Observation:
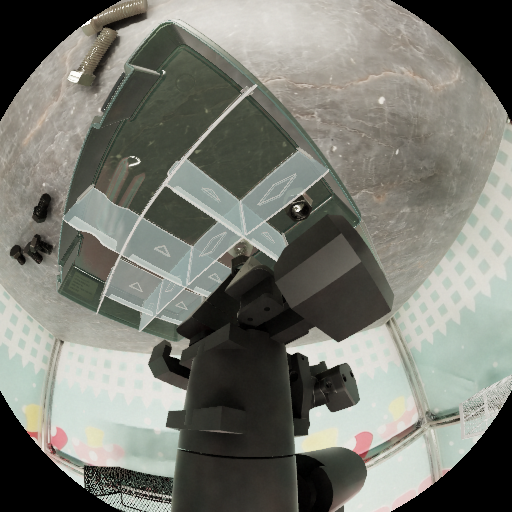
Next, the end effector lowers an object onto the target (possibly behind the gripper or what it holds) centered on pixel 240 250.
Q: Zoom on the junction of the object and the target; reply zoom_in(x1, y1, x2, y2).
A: zoom_in(190, 200, 290, 300)
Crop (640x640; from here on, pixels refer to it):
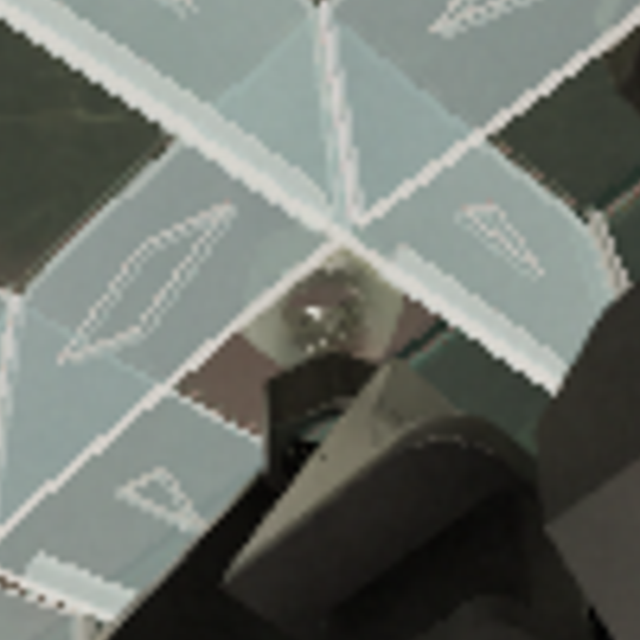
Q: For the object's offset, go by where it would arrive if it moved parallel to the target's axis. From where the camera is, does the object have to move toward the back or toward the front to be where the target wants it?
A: front
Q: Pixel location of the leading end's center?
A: [330, 405]
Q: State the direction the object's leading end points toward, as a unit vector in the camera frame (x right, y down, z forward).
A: [-0.14, -0.66, 0.74]
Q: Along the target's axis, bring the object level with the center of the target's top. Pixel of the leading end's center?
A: [323, 333]
